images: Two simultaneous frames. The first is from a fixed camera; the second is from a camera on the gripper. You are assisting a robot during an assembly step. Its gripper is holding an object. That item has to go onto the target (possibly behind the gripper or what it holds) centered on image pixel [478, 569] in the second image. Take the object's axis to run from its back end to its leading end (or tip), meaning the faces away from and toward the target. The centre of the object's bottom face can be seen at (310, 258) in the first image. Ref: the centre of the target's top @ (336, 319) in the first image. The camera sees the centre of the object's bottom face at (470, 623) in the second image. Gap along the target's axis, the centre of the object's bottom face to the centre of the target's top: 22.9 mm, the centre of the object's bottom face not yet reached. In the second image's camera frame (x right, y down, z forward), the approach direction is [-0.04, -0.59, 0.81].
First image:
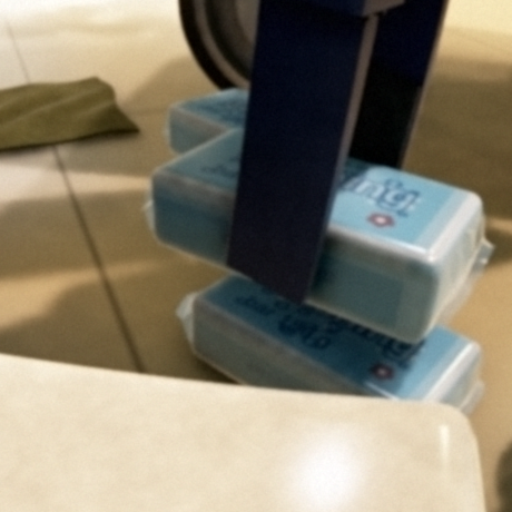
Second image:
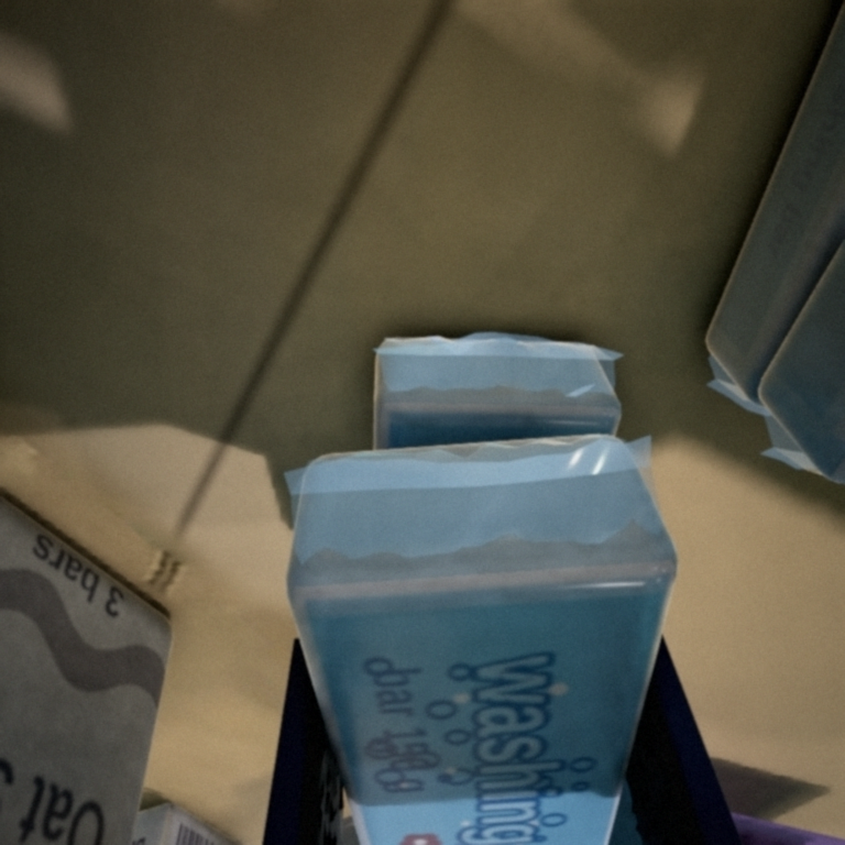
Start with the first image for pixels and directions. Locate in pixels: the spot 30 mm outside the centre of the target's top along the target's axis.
(347, 244)
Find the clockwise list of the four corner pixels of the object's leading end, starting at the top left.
(153, 244), (233, 193), (465, 270), (415, 350)
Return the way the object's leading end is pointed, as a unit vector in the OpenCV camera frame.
[0.06, 0.87, 0.50]
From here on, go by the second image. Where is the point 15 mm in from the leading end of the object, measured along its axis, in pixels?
(477, 693)
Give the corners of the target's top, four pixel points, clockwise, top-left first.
(381, 406), (622, 412), (543, 679), (376, 680)
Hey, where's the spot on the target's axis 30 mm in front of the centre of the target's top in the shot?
(494, 684)
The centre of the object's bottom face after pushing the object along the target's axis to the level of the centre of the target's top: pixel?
(460, 539)
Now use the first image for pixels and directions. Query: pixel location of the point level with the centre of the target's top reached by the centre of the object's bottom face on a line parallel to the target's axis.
(304, 314)
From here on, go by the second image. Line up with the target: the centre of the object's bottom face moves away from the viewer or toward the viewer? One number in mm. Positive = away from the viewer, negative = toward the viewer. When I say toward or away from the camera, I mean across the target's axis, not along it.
11.0
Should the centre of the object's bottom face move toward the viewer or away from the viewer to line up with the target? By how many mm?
11.0 mm away
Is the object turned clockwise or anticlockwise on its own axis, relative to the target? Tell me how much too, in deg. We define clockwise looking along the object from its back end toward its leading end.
7° anticlockwise
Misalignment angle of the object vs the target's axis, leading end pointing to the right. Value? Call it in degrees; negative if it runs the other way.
0
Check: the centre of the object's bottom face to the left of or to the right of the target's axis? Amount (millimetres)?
3.3 mm left
